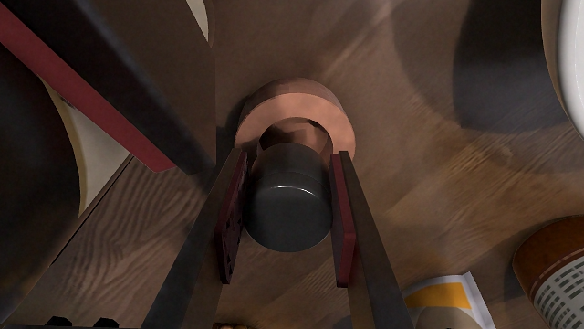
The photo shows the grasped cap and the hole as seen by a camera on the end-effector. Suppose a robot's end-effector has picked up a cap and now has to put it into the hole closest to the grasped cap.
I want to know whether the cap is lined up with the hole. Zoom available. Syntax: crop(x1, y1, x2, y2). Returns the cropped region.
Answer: crop(210, 80, 370, 240)
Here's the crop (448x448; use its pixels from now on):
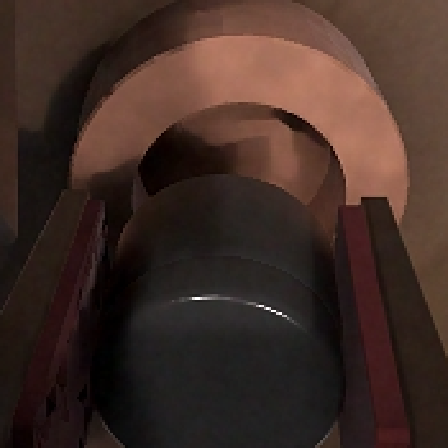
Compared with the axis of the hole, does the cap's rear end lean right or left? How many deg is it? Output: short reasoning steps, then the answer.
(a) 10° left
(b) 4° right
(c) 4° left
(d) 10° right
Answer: Leading end at x=224, y=271
20 mm back along its center line: x=219, y=360
If it were straight, that would be at x=231, y=363
The difference has a component of 12.4 px left
At about 8.11 px/mm, that's 12.4 / 8.11 = 1.5 mm
Its rear end leans asin(1.5 / 20) = 4° that way, so its leading end points right
Final answer: c
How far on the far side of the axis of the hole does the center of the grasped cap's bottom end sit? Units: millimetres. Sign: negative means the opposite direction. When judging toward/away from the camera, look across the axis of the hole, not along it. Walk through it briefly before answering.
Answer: Leading end at x=224, y=271, hole at x=239, y=202
Gap along the axis ≈ 15.8 mm
Pushed straight in, it lands at x=219, y=214
Its miss has a component of 10.8 px to the far side
Scale that way ≈ 5.45 px/mm
Offset = 10.8 / 5.45 = 2.0 mm
Final answer: 2.0
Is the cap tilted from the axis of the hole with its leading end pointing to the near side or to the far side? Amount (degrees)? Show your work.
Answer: Leading end at x=224, y=271
20 mm back along its center line: x=219, y=360
If it were straight, that would be at x=231, y=363
The difference has a component of 3.4 px to the near side
At about 6.21 px/mm, that's 3.4 / 6.21 = 0.5 mm
Its rear end leans asin(0.5 / 20) = 1° that way, so its leading end points to the far side
Final answer: far side, 1°
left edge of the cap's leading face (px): x=117, y=277
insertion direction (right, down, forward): [-0.05, -0.53, 0.84]
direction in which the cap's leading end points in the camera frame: [0.03, -0.52, 0.86]
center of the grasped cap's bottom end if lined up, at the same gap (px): x=246, y=257
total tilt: 5°
